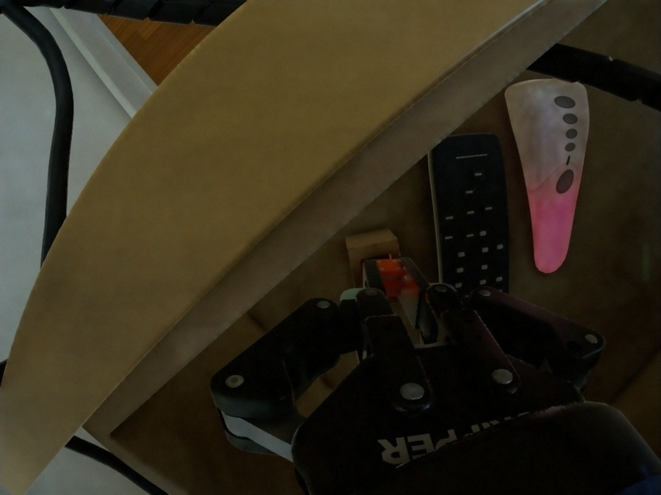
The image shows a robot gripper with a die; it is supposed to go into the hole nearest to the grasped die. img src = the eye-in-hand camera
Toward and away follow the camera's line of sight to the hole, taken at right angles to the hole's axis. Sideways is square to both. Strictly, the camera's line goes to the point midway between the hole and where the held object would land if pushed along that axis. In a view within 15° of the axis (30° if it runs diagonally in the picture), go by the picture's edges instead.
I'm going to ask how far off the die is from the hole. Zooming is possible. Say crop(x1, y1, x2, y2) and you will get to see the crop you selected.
crop(330, 210, 430, 310)
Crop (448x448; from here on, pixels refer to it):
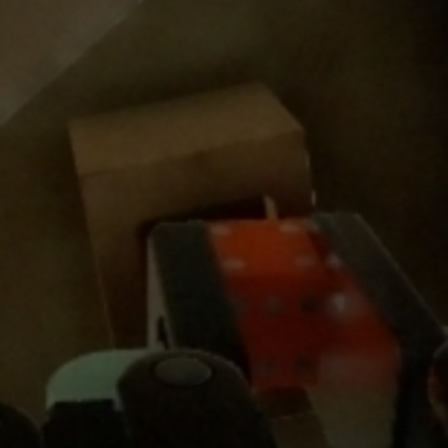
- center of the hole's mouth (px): (215, 274)
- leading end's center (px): (245, 272)
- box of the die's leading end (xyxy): [180, 214, 311, 328]
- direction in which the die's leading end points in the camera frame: [-0.04, -0.41, 0.91]
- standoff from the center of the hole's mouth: 0.0037 m
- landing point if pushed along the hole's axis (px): (240, 262)
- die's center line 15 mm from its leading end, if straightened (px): (267, 315)
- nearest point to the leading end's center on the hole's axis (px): (219, 284)
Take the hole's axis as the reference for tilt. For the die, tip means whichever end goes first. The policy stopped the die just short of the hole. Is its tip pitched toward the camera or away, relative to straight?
Its tip is pitched toward the camera.
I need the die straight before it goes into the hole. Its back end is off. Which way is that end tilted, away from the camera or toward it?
Away from the camera.
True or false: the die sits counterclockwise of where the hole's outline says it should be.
False.
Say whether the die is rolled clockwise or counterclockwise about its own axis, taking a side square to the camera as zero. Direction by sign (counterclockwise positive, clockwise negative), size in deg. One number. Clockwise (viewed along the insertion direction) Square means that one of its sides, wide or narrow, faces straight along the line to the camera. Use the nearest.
-22
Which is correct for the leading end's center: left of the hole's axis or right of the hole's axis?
right
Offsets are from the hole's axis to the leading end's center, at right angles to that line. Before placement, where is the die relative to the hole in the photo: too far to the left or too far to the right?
It's too far to the right.
